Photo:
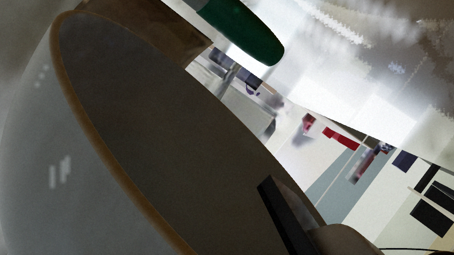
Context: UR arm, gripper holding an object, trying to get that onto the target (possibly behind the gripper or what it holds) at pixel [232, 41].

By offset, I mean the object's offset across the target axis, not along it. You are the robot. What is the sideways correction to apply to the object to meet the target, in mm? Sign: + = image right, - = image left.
-18.6 mm
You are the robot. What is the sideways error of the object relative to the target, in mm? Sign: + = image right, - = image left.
+18.6 mm
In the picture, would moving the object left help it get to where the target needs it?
Yes
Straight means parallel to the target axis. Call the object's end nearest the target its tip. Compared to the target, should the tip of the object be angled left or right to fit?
Left.
